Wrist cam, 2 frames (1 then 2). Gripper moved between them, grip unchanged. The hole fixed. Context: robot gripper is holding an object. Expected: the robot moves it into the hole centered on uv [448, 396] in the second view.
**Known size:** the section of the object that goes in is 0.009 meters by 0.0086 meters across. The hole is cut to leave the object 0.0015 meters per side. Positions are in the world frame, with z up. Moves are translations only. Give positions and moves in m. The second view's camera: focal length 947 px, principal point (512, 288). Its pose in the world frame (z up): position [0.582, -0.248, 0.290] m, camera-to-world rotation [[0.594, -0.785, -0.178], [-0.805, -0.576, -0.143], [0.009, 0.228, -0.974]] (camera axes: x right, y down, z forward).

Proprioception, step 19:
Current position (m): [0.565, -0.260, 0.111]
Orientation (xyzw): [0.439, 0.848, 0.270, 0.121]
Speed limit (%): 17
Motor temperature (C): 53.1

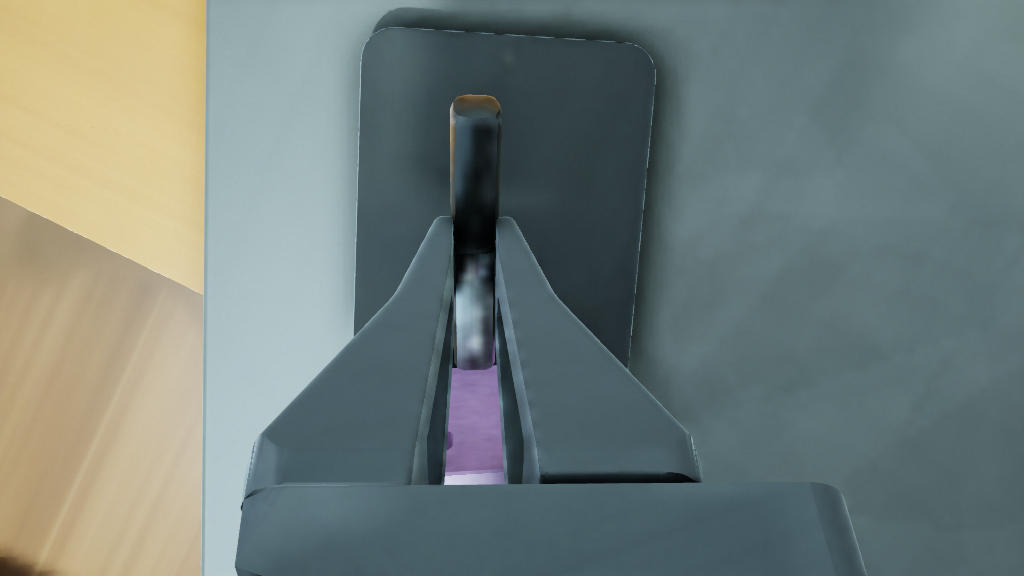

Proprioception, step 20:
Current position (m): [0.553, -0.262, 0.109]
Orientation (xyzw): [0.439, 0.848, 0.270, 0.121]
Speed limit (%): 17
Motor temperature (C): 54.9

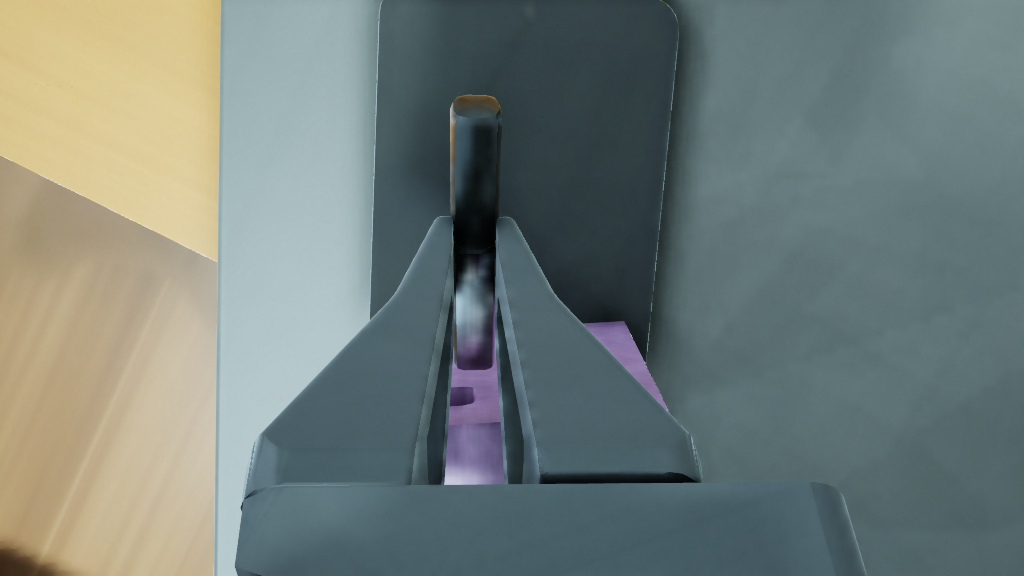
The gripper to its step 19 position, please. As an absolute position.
[0.565, -0.260, 0.111]
